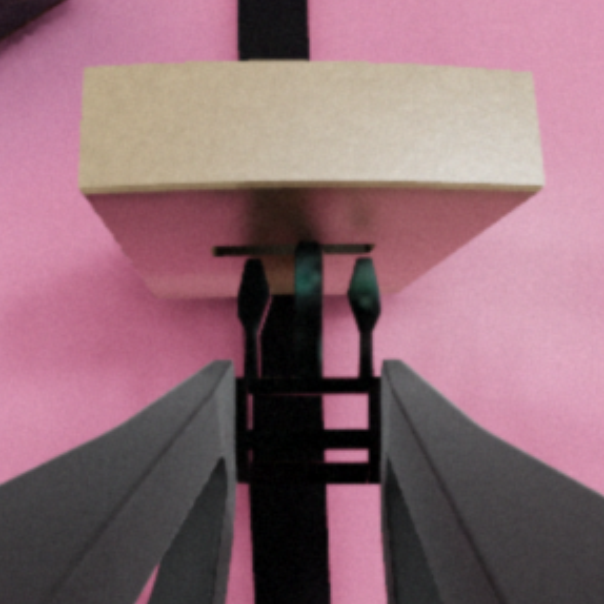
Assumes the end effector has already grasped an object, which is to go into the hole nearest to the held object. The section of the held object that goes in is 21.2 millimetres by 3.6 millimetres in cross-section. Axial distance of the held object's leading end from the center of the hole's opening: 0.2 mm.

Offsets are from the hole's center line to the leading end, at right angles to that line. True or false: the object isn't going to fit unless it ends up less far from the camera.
False
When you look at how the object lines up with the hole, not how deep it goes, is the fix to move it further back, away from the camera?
Yes
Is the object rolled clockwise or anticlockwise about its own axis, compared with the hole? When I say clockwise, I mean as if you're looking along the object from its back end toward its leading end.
Anticlockwise
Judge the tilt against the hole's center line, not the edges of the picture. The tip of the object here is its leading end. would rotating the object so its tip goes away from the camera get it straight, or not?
no
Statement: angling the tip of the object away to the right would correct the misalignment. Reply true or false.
false
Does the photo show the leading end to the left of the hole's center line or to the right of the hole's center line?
Right
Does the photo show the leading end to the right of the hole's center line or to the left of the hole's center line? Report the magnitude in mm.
Right, 2.5 mm
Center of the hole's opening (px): (292, 249)
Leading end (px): (309, 243)
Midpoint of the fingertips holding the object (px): (308, 396)
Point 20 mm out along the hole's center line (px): (297, 377)
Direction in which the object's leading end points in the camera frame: [0.00, -1.00, 0.08]
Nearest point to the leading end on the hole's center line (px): (292, 251)
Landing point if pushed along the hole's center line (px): (309, 242)
